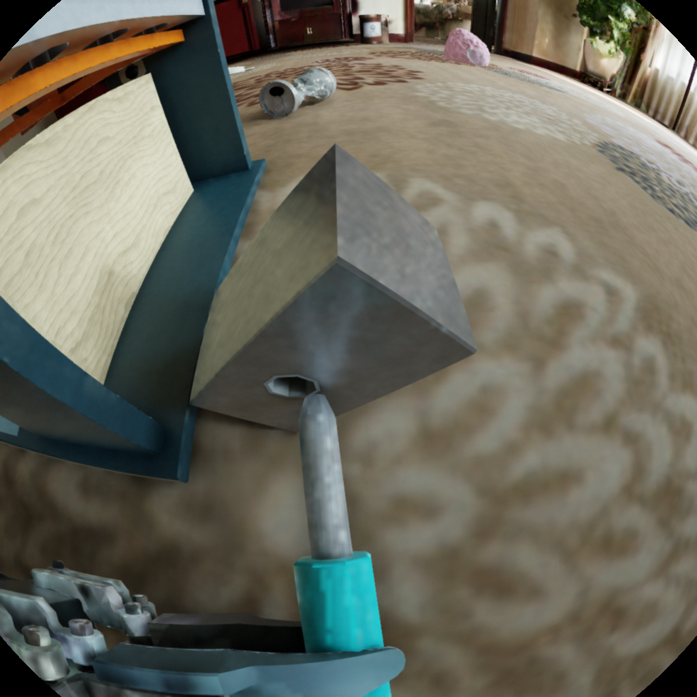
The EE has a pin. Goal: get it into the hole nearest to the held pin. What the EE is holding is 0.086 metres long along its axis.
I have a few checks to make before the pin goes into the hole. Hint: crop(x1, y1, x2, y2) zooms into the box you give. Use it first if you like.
crop(200, 340, 420, 560)
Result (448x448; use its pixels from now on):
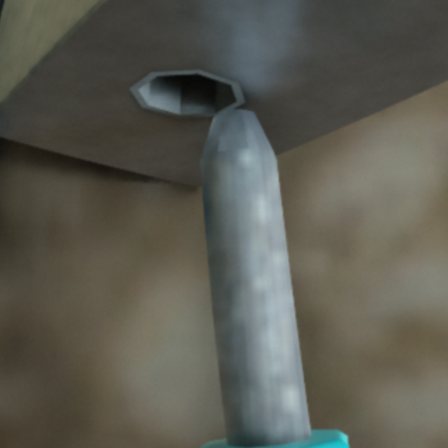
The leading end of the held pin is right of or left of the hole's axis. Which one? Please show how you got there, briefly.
Leading end at [234, 115], hole at [188, 95]
Gap along the axis ≈ 1.8 mm
Pushed straight in, it lands at [235, 102]
Its miss has a component of 47.1 px right
Scale that way ≈ 7.89 px/mm
Offset = 47.1 / 7.89 = 6.0 mm
Final answer: right
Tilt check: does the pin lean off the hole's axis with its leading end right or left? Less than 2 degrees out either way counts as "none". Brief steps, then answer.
Leading end at [234, 115]
30 mm back along its center line: [259, 356]
If it were straight, that would be at [236, 357]
The difference has a component of 23.5 px right
At about 8.91 px/mm, that's 23.5 / 8.91 = 2.6 mm
Its tail end leans asin(2.6 / 30) = 5° that way, so its leading end points left
Final answer: left
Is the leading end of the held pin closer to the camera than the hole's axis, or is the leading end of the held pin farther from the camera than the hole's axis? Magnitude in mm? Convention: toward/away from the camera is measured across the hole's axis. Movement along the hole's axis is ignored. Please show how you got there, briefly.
Leading end at [234, 115], hole at [188, 95]
Gap along the axis ≈ 1.8 mm
Pushed straight in, it lands at [235, 102]
Its miss has a component of 5.3 px farther from the camera
Scale that way ≈ 3.27 px/mm
Offset = 5.3 / 3.27 = 1.6 mm
Final answer: farther, 1.6 mm
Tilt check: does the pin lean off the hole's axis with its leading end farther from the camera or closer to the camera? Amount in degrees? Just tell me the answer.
closer, 1 degree
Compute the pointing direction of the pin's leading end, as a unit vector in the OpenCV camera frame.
[-0.12, -0.86, 0.50]
